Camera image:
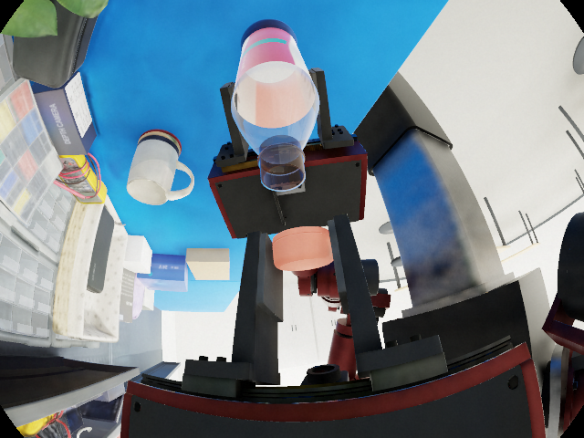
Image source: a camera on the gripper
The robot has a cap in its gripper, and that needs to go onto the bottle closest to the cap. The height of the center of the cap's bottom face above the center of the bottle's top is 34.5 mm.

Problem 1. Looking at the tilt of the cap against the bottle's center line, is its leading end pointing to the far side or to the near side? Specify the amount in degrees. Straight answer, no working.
4° to the near side
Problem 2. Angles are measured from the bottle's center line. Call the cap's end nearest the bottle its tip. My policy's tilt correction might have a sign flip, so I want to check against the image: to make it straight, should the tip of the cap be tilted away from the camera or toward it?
The tip should be tilted away from the camera.
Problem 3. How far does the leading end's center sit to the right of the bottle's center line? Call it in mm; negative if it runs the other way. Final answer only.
5.4
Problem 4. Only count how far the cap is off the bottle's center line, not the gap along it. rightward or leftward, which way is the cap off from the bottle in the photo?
rightward
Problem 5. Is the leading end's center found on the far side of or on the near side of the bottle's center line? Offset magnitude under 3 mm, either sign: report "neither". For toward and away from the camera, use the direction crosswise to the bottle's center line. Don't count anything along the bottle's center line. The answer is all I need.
Far side
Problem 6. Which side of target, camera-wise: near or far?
Far.
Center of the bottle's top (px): (283, 178)
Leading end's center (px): (301, 236)
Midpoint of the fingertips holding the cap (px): (302, 242)
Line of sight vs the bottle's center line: 53°
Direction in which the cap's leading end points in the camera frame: [-0.11, -0.91, 0.40]
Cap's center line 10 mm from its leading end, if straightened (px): (304, 255)
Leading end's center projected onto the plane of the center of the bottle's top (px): (293, 181)
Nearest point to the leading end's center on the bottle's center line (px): (290, 234)
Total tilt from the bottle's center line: 4°
